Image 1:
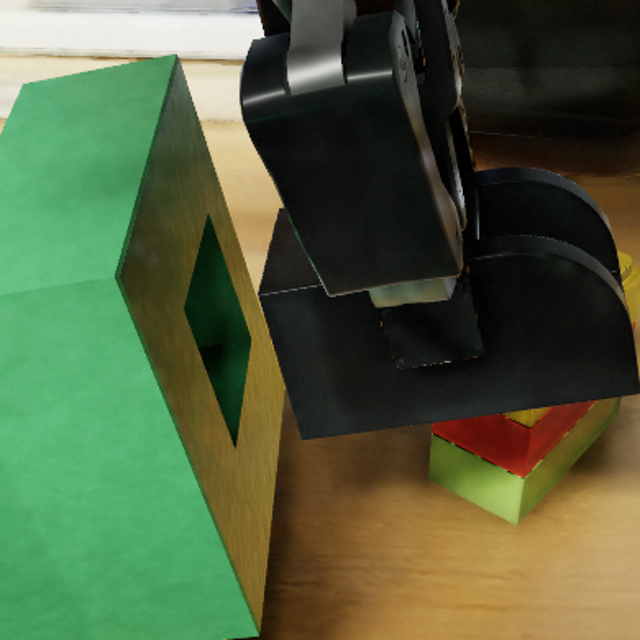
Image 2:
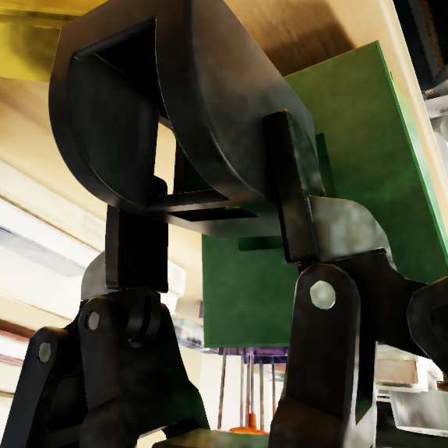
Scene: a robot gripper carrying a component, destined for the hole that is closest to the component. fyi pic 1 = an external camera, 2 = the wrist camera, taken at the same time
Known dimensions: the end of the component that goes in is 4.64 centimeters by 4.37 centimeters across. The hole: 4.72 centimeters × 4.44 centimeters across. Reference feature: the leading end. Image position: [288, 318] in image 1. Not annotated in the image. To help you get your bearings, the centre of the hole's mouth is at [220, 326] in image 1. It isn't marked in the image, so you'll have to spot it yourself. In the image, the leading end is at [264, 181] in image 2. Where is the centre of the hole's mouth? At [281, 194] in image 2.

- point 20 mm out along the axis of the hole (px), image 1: [296, 314]
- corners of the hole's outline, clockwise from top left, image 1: [205, 203], [251, 339], [236, 452], [183, 310]
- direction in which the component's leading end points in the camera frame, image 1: [-0.96, 0.13, 0.23]
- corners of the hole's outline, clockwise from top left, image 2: [232, 158], [323, 130], [345, 241], [239, 257]
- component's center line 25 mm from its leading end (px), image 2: [232, 157]
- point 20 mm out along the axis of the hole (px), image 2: [260, 180]
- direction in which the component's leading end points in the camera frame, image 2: [0.54, 0.38, 0.75]
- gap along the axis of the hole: 17.7 mm
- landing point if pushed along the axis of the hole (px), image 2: [282, 193]
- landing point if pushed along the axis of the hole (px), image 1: [220, 328]
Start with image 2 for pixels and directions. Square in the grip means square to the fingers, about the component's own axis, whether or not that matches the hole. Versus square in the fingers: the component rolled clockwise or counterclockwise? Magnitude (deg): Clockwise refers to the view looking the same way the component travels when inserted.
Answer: 5° clockwise
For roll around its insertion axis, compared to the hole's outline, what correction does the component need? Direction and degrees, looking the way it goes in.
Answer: Counterclockwise 3°
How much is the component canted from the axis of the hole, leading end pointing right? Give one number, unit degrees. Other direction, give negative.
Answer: -1
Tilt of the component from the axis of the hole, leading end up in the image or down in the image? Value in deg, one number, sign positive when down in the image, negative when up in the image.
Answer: 0
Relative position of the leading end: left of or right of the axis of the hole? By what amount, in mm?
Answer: 0.6 mm right
